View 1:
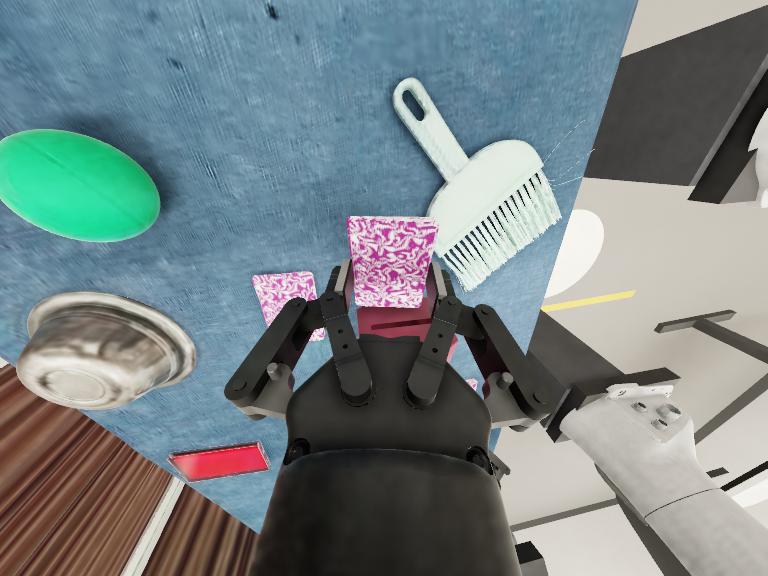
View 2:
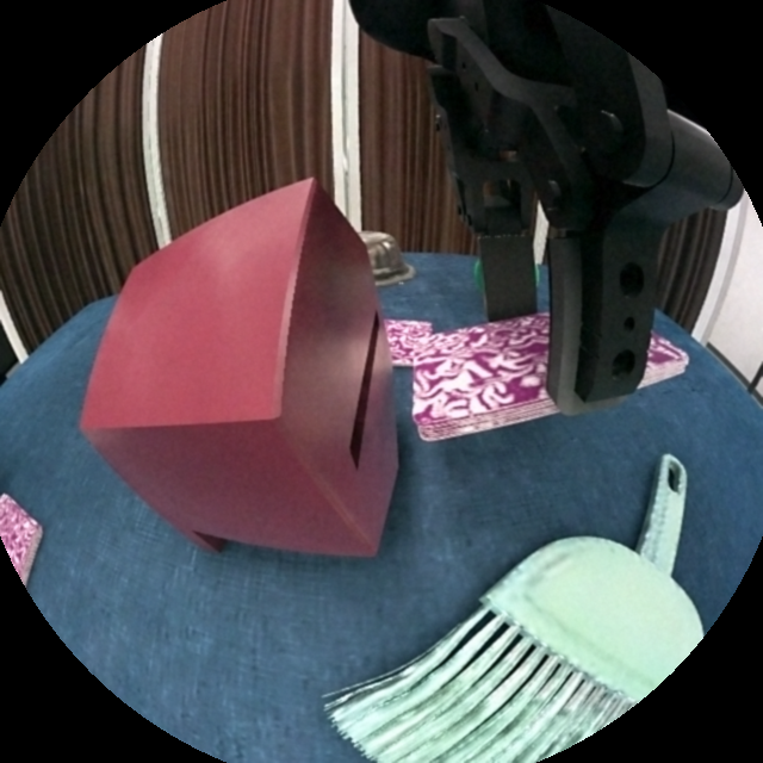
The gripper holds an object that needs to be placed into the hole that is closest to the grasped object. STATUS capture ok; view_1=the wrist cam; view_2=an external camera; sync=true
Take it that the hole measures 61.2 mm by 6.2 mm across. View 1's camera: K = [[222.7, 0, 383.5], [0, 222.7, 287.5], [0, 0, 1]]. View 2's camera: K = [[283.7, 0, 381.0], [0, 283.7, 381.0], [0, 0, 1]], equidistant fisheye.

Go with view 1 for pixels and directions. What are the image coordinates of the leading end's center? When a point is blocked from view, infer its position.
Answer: (388, 305)
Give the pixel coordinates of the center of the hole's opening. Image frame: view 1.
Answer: (404, 323)
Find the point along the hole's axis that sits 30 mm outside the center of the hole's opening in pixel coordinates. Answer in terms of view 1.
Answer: (407, 300)
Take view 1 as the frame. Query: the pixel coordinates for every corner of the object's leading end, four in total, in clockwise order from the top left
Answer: (358, 302), (419, 304), (419, 308), (358, 306)
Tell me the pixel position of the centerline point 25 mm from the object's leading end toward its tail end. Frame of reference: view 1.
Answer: (389, 286)
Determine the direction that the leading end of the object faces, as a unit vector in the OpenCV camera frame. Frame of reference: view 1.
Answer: [-0.02, 0.68, 0.74]
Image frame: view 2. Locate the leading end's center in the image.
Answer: (413, 376)
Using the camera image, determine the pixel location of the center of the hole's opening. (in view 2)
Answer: (369, 365)
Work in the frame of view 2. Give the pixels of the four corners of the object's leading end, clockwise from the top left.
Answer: (412, 340), (414, 350), (416, 439), (412, 425)
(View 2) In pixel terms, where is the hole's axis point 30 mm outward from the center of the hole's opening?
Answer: (482, 351)
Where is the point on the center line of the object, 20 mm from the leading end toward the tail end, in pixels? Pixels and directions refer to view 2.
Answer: (473, 364)
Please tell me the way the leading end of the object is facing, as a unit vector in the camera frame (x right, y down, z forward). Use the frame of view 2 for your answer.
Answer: [-0.95, 0.20, 0.22]
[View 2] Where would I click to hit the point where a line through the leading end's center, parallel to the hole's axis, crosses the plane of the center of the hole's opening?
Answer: (383, 380)
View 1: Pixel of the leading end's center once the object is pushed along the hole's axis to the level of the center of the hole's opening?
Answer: (387, 312)
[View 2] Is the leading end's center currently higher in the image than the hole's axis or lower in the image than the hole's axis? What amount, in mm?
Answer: 4.8 mm lower
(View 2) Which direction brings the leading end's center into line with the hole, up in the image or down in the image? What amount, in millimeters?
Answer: 4.8 mm up
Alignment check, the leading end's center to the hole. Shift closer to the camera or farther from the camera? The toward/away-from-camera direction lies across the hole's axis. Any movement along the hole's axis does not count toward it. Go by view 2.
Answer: closer
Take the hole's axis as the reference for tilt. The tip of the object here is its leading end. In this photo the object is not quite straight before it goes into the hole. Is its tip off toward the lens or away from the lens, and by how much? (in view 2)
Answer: Away from the lens, 2°
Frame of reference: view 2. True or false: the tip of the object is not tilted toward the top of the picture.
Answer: True
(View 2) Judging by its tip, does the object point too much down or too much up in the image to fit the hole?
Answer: down
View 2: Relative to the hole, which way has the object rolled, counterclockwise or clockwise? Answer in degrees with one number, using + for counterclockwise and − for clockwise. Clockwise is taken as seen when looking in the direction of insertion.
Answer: -10
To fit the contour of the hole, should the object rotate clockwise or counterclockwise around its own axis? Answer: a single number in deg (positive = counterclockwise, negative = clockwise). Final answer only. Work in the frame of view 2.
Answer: 10
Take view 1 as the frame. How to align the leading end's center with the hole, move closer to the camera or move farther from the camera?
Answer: closer
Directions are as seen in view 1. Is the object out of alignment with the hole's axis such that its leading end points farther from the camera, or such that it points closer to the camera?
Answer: farther
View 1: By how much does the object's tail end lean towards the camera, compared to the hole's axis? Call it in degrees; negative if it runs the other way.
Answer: 5
